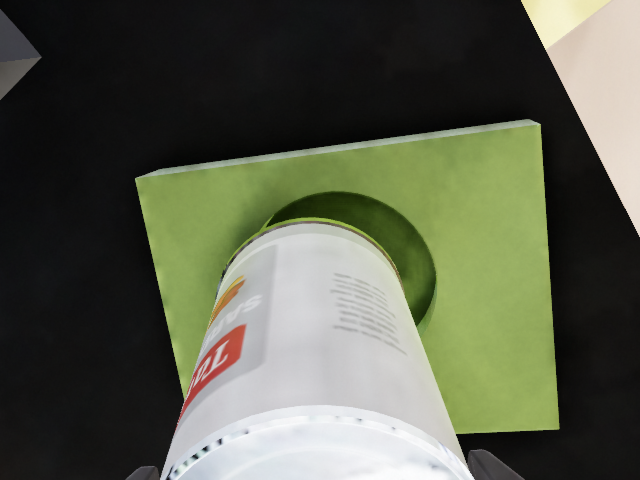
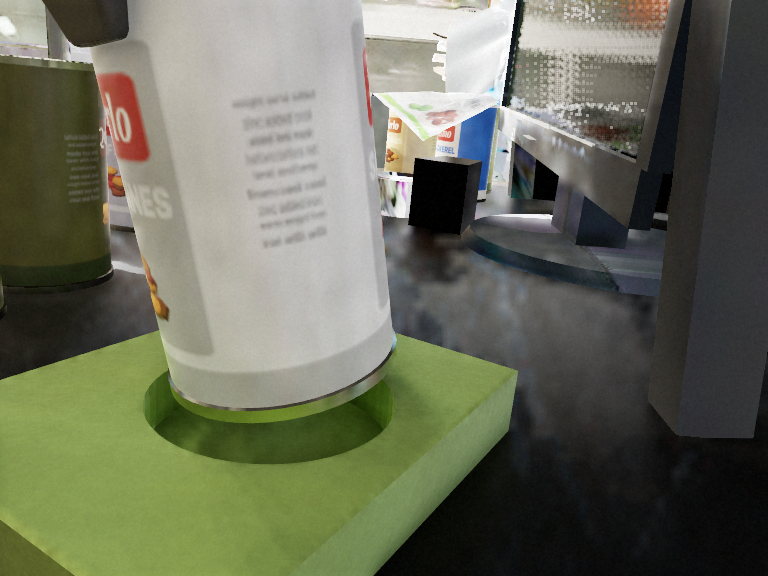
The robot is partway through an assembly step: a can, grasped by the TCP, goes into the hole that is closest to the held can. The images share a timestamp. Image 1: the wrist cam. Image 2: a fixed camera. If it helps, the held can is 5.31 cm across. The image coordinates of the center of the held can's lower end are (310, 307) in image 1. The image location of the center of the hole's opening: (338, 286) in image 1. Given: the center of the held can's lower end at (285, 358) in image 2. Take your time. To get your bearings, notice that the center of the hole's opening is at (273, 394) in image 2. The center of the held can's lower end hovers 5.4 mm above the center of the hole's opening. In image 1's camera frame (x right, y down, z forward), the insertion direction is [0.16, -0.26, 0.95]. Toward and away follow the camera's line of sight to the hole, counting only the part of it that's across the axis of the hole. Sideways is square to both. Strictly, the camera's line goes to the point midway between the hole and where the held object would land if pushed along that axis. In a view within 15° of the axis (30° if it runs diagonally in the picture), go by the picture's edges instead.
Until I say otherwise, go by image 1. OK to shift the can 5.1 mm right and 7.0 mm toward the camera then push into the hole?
No. Tilt the can's tail end 11 deg left, pivoting on its leading end. Then make that move, and slide it straight in.
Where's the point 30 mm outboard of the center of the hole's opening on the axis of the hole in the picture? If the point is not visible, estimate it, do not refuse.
(323, 328)
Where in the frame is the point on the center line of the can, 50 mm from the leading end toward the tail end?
(313, 413)
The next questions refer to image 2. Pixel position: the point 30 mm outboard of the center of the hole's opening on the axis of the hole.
(278, 268)
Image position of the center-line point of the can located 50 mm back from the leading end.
(250, 146)
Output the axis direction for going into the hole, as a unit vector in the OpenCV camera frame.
[-0.09, 0.95, 0.29]
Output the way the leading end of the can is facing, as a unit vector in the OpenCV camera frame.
[0.09, 0.92, 0.37]
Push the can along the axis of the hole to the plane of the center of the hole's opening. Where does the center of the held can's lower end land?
(284, 378)
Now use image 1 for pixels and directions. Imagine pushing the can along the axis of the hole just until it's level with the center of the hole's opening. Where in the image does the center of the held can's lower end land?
(313, 300)
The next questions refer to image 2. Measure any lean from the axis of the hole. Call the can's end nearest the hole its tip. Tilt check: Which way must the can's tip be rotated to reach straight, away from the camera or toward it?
The tip must be rotated 4° toward the camera.
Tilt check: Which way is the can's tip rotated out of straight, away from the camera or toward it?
The tip is rotated 4° away from the camera.
